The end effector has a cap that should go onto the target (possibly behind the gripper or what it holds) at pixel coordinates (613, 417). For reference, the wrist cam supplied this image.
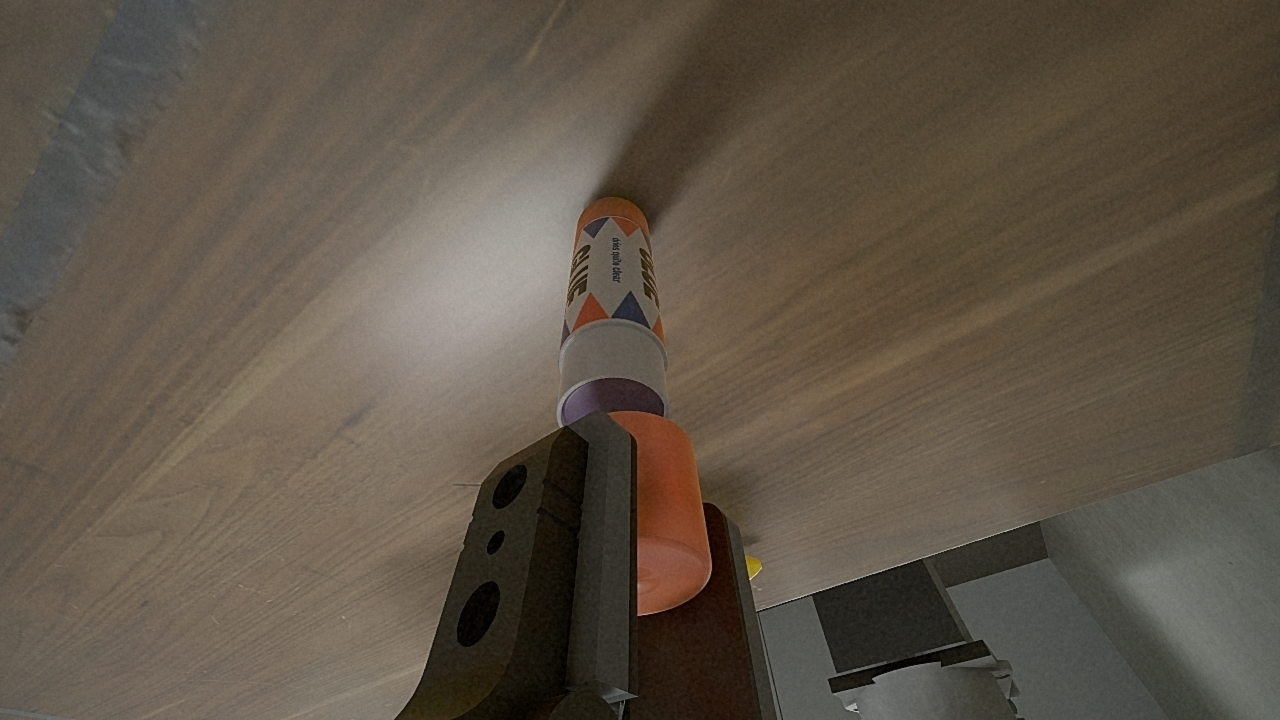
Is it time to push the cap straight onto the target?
Not yet. Shift the cap 0.25 cm left. Then push it straight on.
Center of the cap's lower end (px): (626, 459)
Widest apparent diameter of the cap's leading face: 136 px
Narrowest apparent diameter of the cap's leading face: 90 px
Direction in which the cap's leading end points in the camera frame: [-0.05, -0.61, 0.79]
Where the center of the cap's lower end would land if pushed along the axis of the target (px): (625, 417)
